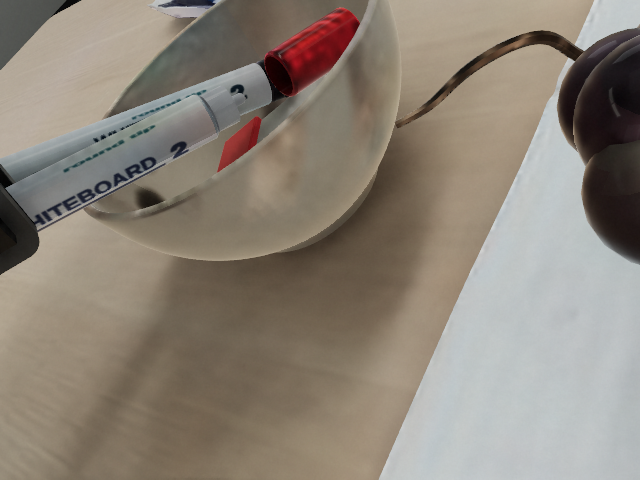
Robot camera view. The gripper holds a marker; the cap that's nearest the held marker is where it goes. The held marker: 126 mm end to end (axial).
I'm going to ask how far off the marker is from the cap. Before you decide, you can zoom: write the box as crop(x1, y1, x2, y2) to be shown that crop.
crop(120, 0, 350, 230)
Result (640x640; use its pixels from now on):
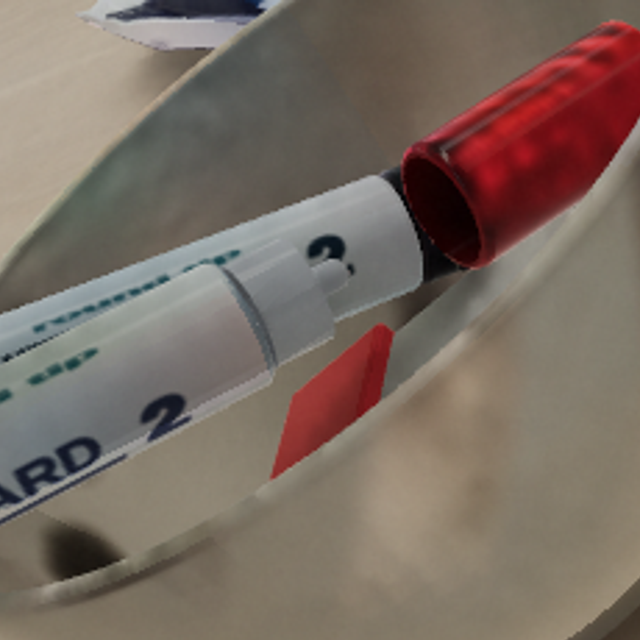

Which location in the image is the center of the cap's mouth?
[442, 211]

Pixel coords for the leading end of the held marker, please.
[346, 268]

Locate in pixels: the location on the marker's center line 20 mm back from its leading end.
[180, 353]

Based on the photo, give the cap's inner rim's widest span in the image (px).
121

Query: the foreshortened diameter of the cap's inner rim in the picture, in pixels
51

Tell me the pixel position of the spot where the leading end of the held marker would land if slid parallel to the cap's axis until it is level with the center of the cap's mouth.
[439, 206]

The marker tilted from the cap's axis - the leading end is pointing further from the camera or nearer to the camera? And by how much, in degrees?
5° nearer

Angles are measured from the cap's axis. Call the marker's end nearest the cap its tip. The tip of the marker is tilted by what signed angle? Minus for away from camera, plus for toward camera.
+5°

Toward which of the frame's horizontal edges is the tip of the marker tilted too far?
Toward the bottom edge

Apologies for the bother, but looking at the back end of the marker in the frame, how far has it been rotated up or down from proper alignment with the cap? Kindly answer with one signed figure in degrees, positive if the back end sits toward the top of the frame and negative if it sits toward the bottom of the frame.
+6°

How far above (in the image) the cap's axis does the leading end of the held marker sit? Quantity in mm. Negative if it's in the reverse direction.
0.6

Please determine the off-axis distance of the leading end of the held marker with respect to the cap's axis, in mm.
0.6
